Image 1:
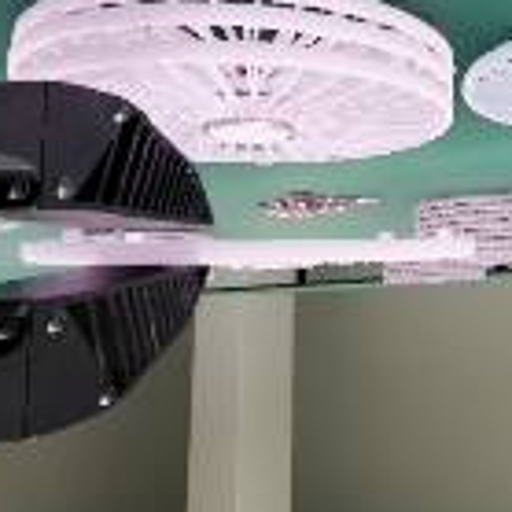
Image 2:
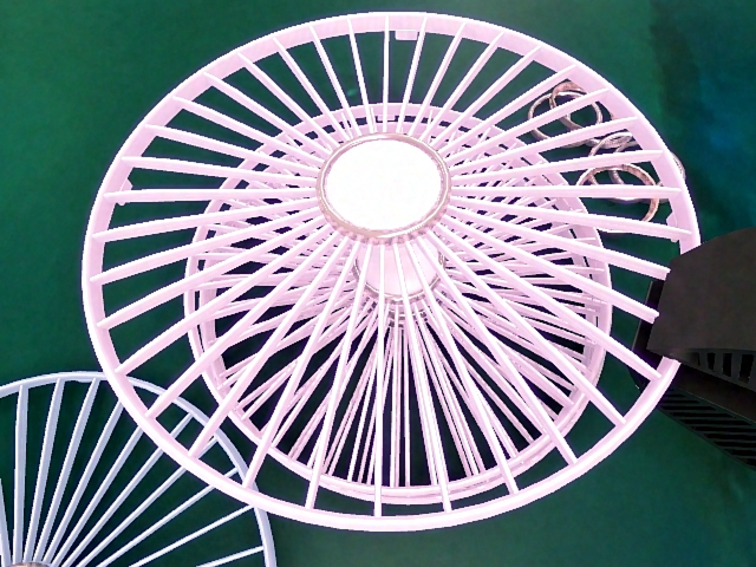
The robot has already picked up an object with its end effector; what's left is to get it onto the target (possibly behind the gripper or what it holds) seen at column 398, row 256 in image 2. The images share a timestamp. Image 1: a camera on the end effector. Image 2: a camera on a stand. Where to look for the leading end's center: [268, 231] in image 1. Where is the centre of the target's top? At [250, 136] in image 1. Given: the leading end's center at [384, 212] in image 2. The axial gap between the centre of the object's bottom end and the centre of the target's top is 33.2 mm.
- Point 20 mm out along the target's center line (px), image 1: [249, 192]
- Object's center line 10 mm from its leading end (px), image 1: [267, 260]
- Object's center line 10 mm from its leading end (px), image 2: [383, 186]
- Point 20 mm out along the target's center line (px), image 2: [402, 224]
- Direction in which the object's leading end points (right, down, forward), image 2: [0.04, 0.46, 0.89]
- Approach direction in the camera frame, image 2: [-0.01, 0.39, 0.92]
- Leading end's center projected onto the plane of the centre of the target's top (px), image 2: [382, 267]
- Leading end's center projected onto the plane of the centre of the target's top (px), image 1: [270, 136]
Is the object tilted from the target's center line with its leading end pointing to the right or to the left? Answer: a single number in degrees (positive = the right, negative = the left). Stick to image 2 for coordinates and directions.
3
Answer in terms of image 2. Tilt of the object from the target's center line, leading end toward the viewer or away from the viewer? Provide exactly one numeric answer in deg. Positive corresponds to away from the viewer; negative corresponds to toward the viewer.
-4
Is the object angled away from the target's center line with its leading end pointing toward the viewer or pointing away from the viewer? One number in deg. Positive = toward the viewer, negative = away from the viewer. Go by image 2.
4
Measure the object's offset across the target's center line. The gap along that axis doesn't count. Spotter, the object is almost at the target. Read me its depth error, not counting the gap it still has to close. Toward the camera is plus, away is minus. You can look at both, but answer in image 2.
+4.6 mm
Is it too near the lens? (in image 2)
Yes
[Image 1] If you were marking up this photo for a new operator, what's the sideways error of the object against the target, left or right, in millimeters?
Right, 6.7 mm
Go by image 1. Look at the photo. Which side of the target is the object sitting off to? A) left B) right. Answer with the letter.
B
